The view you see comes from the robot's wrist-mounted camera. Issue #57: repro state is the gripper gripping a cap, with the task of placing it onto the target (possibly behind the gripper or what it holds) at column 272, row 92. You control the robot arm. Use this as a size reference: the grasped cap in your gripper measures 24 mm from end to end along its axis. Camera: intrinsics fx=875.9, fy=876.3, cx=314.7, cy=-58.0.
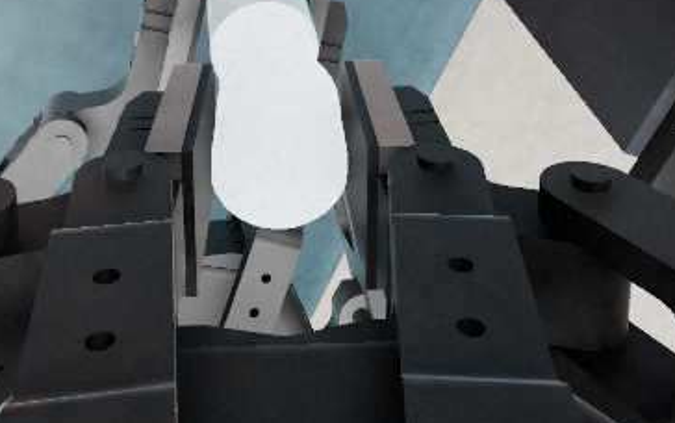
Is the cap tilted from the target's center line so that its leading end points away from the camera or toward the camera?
Away
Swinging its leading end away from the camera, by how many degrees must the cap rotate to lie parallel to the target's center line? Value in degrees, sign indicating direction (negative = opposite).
-6
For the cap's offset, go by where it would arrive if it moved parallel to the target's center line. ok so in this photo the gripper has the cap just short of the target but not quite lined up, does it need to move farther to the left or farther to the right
farther to the left
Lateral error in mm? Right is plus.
1 mm
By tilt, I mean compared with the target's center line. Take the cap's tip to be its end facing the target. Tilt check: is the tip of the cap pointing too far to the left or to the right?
right
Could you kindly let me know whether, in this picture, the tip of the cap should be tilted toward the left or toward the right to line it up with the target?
The tip should be tilted toward the left.
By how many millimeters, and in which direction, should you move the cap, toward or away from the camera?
2 mm toward the camera
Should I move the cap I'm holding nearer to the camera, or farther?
I should move it nearer.
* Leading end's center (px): (278, 105)
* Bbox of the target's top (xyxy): [220, 47, 323, 135]
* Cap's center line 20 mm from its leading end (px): (279, 158)
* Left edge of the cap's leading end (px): (218, 115)
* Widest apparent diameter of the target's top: 104 px
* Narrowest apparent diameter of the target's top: 88 px
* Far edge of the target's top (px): (280, 135)
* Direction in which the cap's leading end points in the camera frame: [-0.05, -0.28, 0.96]
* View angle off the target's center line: 32°
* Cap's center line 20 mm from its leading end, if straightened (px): (290, 168)
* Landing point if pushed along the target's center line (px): (277, 100)
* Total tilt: 8°
